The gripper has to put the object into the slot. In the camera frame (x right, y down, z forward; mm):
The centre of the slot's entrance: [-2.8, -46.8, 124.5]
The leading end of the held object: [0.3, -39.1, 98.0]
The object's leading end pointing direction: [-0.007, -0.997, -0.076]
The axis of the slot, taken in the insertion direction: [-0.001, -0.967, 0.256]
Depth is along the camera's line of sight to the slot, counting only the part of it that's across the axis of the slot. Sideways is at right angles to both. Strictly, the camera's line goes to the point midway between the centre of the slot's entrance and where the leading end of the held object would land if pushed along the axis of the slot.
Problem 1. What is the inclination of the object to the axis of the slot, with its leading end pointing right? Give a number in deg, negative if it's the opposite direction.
-1
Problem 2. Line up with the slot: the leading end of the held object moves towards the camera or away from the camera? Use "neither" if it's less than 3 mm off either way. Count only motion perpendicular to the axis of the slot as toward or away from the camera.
away
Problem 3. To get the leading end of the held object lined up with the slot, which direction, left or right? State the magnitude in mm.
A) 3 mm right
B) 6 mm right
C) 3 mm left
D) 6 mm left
C
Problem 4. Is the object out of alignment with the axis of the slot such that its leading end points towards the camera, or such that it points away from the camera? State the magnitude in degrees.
19° towards
